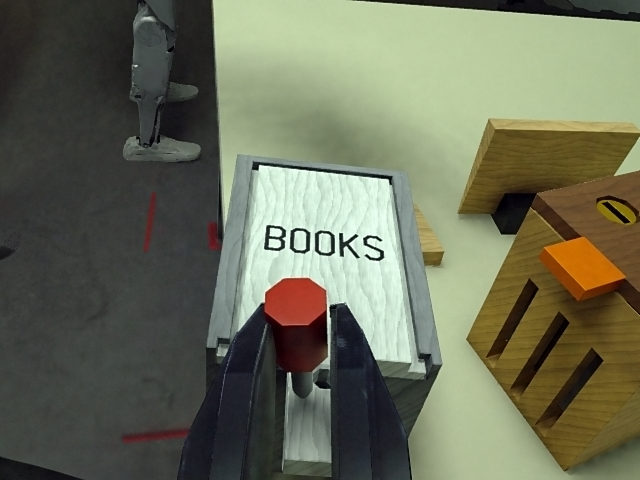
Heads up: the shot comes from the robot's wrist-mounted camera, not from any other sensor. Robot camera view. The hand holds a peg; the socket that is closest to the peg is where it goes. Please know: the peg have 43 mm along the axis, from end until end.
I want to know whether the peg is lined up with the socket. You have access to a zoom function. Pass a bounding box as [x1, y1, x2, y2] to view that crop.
[260, 290, 400, 430]
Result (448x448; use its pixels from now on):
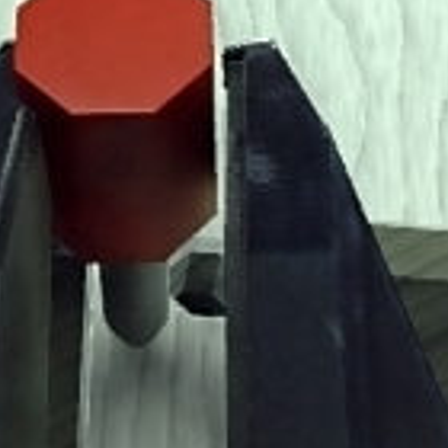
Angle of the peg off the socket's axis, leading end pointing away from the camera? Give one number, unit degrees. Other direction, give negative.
+3
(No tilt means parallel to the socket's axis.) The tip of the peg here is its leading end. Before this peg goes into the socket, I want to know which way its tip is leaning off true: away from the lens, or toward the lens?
Away from the lens
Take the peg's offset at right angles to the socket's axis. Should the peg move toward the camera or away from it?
away
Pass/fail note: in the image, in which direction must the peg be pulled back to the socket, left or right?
Right
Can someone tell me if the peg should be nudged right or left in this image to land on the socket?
It should be nudged right.
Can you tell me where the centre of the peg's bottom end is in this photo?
(138, 334)
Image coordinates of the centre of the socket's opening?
(208, 278)
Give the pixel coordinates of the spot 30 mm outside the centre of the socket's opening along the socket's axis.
(257, 76)
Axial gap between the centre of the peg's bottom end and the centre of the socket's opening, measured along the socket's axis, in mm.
1.6 mm
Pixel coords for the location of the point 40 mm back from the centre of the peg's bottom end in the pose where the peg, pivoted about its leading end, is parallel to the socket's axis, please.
(197, 50)
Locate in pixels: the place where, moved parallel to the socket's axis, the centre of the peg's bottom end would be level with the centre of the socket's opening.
(136, 343)
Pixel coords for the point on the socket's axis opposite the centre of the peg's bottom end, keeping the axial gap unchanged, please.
(210, 268)
